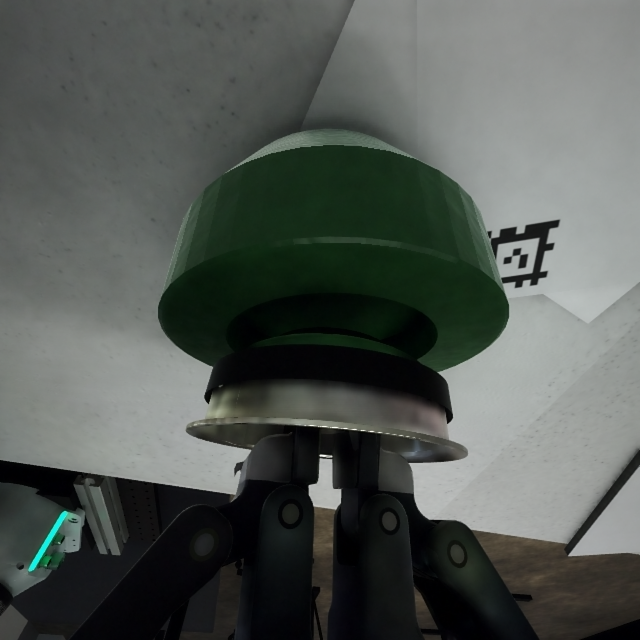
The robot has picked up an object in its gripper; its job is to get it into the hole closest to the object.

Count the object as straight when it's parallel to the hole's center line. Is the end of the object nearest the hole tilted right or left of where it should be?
right
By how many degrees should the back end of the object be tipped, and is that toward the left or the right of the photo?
3.9°, toward the right.
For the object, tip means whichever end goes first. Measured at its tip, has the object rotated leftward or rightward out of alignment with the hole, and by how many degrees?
Rightward, 3.9°
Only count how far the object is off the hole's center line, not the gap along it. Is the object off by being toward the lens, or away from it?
Toward the lens, 5.7 mm.
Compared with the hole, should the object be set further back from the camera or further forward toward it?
Further back
